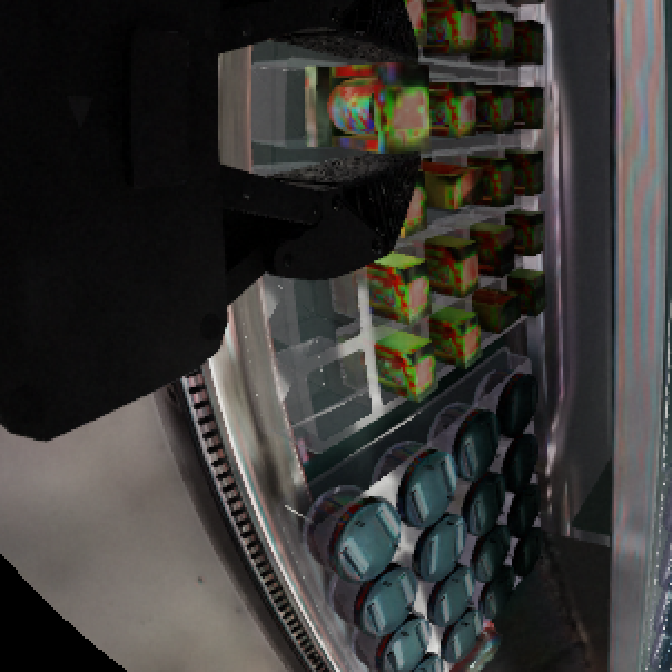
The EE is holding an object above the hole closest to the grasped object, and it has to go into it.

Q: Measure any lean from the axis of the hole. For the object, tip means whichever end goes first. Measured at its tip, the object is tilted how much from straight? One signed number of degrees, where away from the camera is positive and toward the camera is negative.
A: +11°

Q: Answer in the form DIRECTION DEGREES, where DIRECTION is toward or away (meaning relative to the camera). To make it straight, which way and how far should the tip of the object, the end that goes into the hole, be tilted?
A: toward 11

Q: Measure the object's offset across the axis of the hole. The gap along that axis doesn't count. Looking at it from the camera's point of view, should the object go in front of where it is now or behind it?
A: behind
